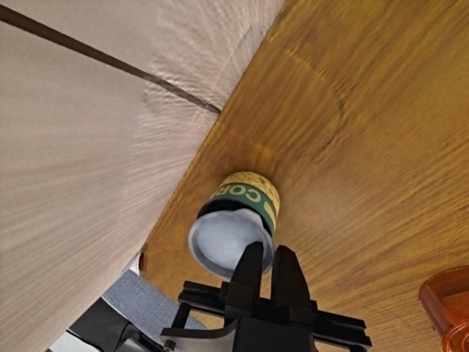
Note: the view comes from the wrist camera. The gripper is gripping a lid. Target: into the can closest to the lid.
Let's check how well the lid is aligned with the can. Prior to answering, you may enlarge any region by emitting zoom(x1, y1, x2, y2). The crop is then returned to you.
zoom(130, 150, 290, 310)
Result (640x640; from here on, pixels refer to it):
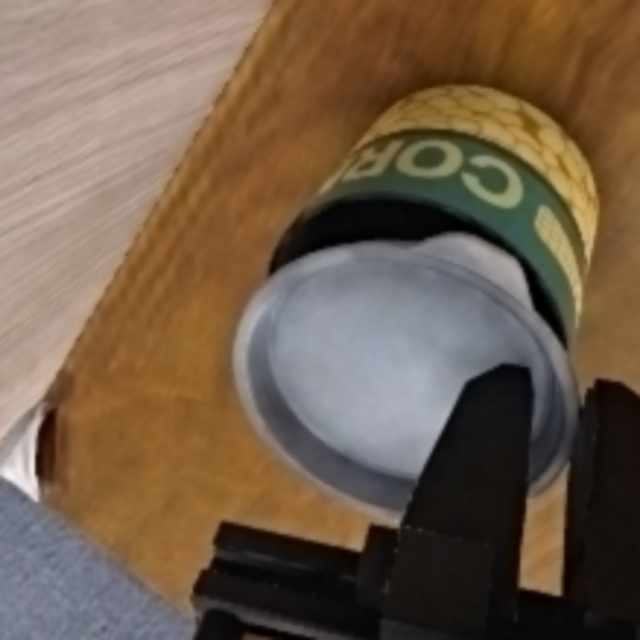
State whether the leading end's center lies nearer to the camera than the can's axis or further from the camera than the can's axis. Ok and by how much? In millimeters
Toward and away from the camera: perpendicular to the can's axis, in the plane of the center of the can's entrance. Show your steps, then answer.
Leading end at [408, 366], can at [409, 331]
Gap along the axis ≈ 6.3 mm
Pushed straight in, it lands at [418, 344]
Its miss has a component of 8.4 px further from the camera
Scale that way ≈ 3.6 px/mm
Offset = 8.4 / 3.6 = 2.3 mm
So: 2.3 mm further
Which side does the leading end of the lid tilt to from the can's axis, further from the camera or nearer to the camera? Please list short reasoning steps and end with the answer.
If it were straight, the lid would be seen about 47° from end-on
It's seen about 44° from end-on
Its tail end leans 47 - 44 = 3° nearer to the camera, so its leading end points further from the camera
So: Further
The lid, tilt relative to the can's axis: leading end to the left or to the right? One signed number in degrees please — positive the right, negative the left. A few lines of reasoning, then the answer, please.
Leading end at [408, 366]
10 mm back along its center line: [396, 404]
If it were straight, that would be at [391, 404]
The difference has a component of 5.0 px to the right
At about 5.43 px/mm, that's 5.0 / 5.43 = 0.9 mm
Its tail end leans asin(0.9 / 10) = 5° that way, so its leading end points to the left
So: -5
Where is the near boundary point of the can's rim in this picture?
[461, 217]
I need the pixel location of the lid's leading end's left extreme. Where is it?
[271, 307]
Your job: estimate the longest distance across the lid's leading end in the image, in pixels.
302
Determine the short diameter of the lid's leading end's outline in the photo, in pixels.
228
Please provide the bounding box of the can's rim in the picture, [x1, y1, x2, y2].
[273, 198, 562, 447]
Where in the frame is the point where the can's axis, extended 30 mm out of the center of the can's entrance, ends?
[354, 447]
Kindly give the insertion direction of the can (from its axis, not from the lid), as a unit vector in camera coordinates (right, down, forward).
[0.30, -0.40, 0.86]
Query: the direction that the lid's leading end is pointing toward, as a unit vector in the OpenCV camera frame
[0.20, -0.39, 0.90]
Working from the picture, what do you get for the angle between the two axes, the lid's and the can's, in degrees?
6
